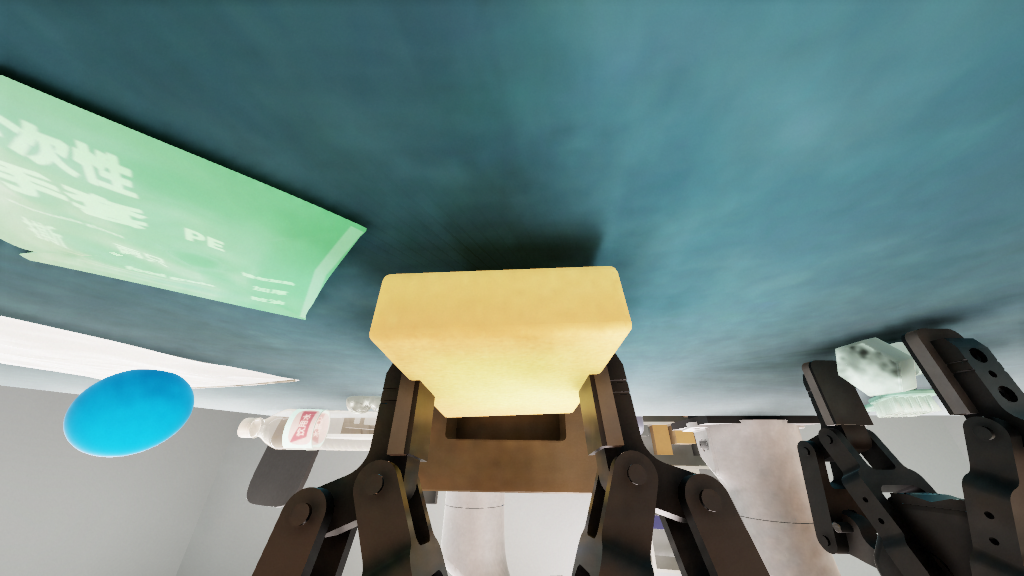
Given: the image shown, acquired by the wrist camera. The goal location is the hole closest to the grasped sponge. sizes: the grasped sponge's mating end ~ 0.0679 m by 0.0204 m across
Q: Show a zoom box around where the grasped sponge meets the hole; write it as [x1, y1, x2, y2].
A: [380, 250, 650, 520]
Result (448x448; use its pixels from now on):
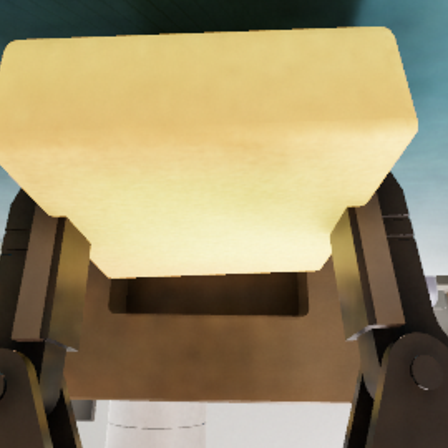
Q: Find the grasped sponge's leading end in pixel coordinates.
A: [213, 242]
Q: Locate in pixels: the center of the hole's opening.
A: [208, 277]
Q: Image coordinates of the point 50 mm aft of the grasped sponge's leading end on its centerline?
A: [204, 188]
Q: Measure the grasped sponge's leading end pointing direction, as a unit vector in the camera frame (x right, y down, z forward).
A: [0.03, 0.55, 0.83]
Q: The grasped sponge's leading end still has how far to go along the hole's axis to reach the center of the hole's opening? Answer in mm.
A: Can't tell exactly when looking along the axis: roughly 17 to 39 mm. A look from the side would settle it.
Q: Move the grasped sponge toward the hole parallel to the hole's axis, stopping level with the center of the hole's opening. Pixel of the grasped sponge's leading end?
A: [216, 254]
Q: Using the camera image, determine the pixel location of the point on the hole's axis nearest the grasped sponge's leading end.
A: [203, 268]
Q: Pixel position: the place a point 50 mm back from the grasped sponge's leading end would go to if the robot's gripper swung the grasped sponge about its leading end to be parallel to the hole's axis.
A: [204, 208]
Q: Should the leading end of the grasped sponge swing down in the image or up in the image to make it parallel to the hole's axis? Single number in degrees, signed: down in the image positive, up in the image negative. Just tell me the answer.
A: -5
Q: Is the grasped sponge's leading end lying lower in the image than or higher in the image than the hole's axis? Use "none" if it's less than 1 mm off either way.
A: higher
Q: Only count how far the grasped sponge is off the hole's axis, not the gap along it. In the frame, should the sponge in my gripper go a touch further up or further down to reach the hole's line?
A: down
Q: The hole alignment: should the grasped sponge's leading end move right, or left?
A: left
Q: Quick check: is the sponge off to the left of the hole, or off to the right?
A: It's off to the right.
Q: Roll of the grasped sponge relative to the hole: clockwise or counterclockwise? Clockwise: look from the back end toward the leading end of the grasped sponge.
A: counterclockwise
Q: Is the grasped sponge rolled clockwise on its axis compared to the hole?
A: no
